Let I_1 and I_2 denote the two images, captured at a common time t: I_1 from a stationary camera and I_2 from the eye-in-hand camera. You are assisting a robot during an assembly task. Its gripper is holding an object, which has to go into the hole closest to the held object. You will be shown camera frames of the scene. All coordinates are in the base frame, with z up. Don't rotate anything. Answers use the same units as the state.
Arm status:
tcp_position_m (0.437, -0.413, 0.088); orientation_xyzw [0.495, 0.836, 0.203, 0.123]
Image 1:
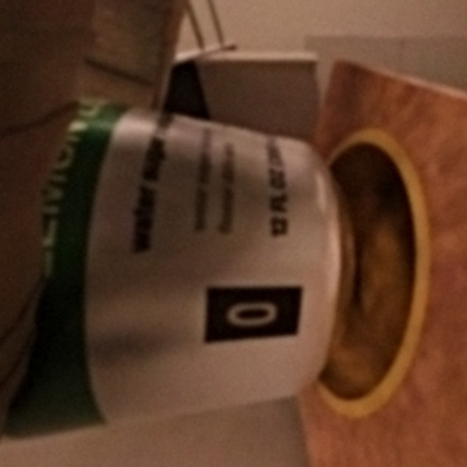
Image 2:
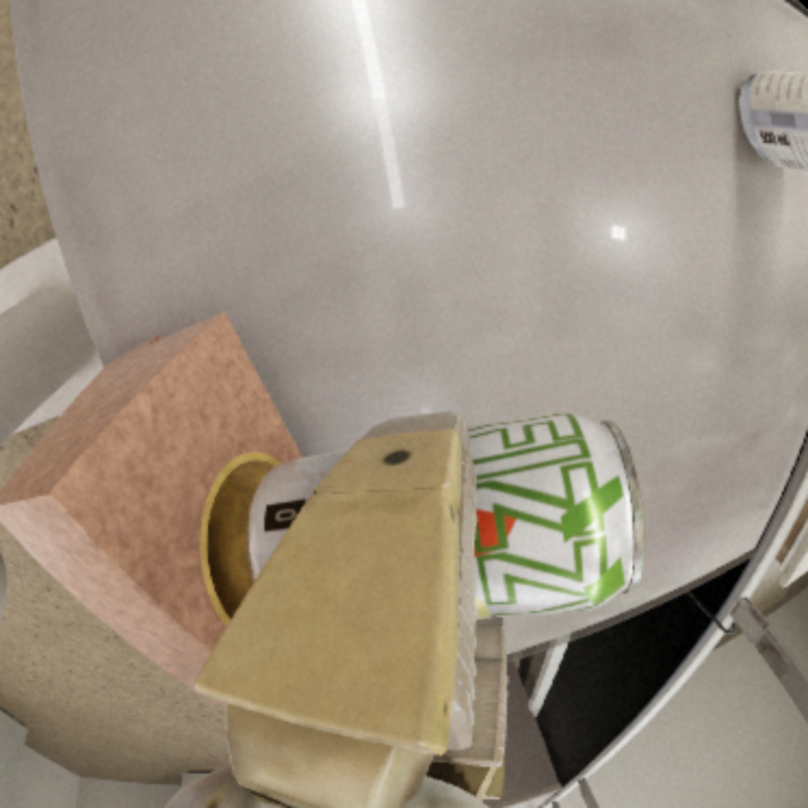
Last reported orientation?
[0.495, 0.836, 0.203, 0.123]

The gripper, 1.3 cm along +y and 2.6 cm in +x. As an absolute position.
(0.463, -0.400, 0.088)
